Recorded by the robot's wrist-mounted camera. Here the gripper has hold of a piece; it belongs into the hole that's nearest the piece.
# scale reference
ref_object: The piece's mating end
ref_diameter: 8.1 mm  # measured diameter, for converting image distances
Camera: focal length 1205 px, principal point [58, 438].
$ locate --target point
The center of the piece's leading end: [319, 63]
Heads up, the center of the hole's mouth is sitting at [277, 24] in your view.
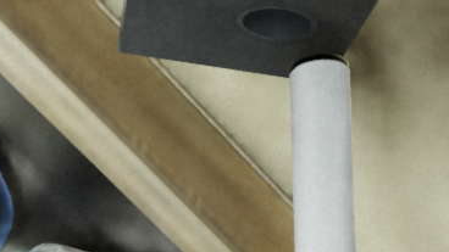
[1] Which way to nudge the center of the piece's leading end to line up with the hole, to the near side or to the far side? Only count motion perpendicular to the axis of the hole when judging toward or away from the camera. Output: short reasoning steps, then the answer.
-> Leading end at [319, 63], hole at [277, 24]
Gap along the axis ≈ 3.3 mm
Pushed straight in, it lands at [322, 40]
Its miss has a component of 12.4 px to the far side
Scale that way ≈ 3.04 px/mm
Offset = 12.4 / 3.04 = 4.1 mm
So: Near side

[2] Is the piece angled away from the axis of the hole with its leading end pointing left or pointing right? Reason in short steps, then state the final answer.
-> Leading end at [319, 63]
20 mm back along its center line: [323, 204]
If it were straight, that would be at [298, 204]
The difference has a component of 24.9 px right
At about 7.42 px/mm, that's 24.9 / 7.42 = 3.4 mm
Its rear end leans asin(3.4 / 20) = 10° that way, so its leading end points left
So: Left

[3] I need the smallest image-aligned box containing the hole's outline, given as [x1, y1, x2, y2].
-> [242, 8, 311, 38]

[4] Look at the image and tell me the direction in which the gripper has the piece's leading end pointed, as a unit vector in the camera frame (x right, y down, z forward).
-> [-0.01, -0.99, 0.10]
